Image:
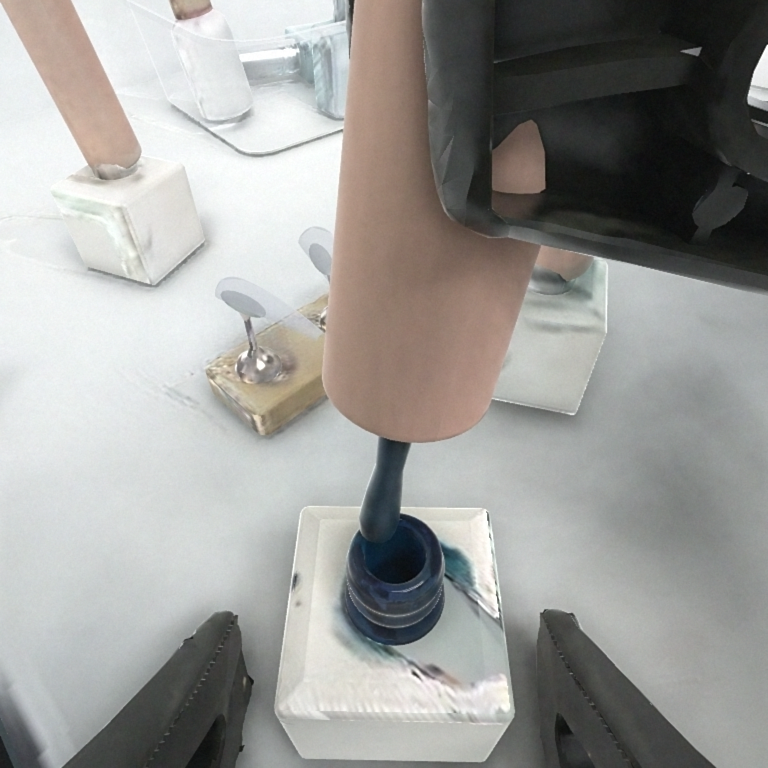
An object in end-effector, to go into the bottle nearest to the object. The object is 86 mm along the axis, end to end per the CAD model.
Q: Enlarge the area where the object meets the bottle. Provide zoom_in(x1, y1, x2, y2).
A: zoom_in(210, 310, 530, 630)
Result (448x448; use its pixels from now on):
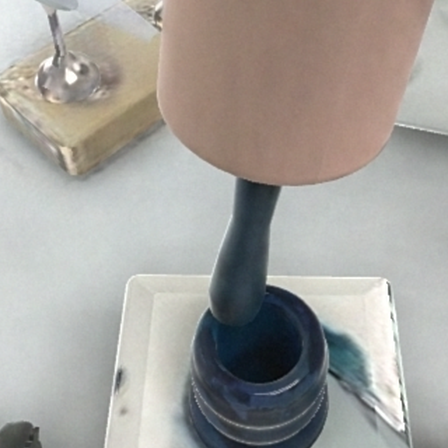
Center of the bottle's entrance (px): [259, 337]
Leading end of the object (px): [232, 310]
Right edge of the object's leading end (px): [258, 312]
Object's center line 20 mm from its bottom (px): [264, 151]
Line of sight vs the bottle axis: 26 deg
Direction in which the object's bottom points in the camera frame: [-0.12, 0.73, 0.67]
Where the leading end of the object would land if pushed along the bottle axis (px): [233, 316]
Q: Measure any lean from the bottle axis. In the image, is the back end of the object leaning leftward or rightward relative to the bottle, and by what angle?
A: Rightward, 7°
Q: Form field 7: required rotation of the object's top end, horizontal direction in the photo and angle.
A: Left, 7°
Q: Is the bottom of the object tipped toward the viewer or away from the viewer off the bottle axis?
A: Toward
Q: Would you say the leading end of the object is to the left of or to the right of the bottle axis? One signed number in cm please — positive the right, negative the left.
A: -0.23
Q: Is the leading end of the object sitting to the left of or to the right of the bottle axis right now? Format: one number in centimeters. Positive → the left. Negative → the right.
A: 0.23
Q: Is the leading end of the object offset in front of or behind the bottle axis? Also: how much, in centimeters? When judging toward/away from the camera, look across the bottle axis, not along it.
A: Behind, 0.19 cm
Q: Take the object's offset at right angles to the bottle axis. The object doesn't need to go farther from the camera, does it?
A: No, it doesn't.
